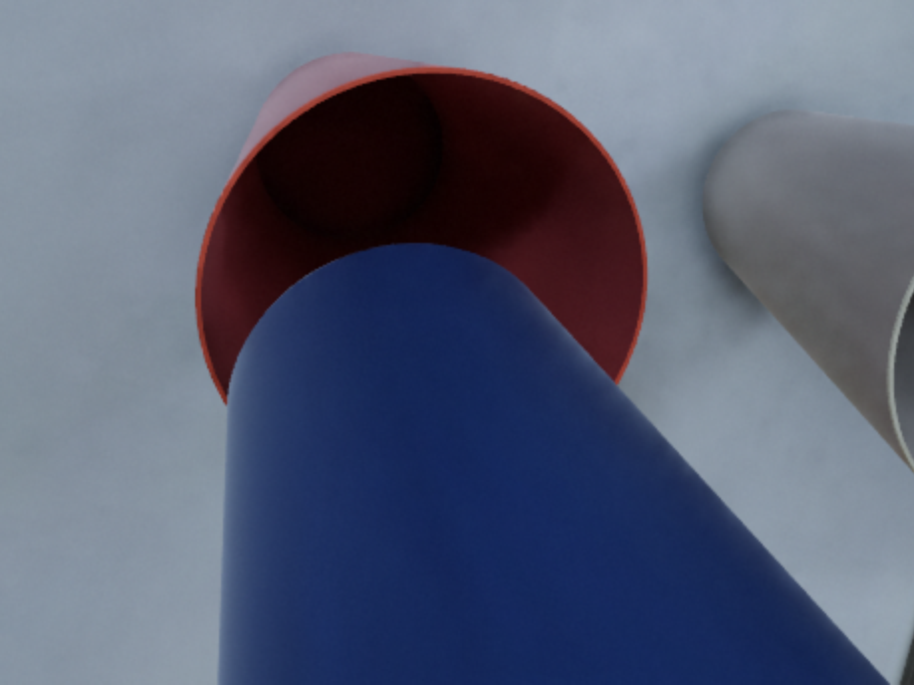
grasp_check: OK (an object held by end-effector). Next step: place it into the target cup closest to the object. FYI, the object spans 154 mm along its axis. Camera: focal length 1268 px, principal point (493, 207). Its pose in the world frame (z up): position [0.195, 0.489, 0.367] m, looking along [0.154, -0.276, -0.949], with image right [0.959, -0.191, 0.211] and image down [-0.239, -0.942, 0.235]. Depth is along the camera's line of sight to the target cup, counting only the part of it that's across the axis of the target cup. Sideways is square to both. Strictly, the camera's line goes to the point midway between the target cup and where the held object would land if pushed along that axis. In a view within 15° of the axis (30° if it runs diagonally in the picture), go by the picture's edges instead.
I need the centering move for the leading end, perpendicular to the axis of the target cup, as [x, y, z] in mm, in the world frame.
[11.9, 6.9, 0.0]
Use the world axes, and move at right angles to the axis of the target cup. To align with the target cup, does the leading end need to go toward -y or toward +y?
+y
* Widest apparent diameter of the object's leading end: 329 px
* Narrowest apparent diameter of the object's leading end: 270 px
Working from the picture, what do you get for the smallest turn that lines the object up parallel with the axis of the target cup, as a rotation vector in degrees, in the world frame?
[-11, -1, 0]
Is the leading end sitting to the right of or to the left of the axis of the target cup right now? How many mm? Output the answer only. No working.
13 mm left
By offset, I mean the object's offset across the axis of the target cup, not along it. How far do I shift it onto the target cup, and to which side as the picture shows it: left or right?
13 mm to the right
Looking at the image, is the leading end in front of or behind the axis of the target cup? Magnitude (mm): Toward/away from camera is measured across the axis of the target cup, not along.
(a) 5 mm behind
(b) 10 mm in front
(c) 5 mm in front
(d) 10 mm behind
a
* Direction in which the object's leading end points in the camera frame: [-0.27, -0.41, 0.87]
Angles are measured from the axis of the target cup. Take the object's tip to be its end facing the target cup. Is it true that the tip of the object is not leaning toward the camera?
No
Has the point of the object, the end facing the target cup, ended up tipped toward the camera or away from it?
Toward the camera
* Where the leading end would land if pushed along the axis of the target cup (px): (378, 341)
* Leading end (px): (395, 386)
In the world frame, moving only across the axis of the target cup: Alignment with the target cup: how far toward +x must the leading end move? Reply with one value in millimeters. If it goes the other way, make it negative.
+12
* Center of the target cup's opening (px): (429, 294)
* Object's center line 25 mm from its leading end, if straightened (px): (417, 443)
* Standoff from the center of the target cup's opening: 24 mm
